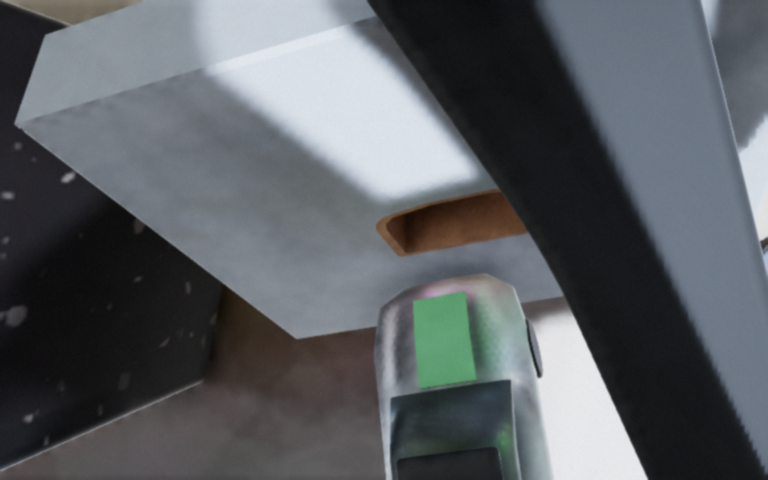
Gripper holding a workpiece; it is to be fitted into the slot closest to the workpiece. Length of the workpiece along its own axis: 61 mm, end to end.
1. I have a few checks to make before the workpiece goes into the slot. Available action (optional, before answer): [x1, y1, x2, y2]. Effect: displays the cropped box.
[240, 30, 690, 480]
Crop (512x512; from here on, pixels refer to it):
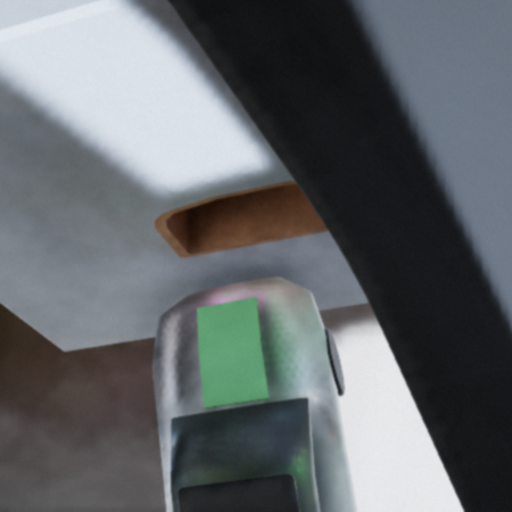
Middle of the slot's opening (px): [264, 216]
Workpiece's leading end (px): [232, 288]
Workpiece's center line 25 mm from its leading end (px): [256, 470]
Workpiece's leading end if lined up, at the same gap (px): [268, 247]
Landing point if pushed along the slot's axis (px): [229, 259]
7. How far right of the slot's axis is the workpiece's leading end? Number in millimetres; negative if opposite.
-5.4
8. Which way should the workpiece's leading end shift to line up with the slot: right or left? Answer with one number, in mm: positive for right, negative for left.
5.4
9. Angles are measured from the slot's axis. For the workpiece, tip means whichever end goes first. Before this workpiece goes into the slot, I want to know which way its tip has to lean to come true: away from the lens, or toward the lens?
Away from the lens
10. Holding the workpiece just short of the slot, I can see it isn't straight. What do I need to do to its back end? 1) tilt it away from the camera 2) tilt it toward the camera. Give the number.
2
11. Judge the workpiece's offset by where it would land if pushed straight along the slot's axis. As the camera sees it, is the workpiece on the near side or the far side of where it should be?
the far side
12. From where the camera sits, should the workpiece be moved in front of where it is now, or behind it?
in front
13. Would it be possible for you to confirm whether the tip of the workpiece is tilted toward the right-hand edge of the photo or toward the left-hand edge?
It is tilted toward the left-hand edge.
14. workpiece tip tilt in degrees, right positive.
-2
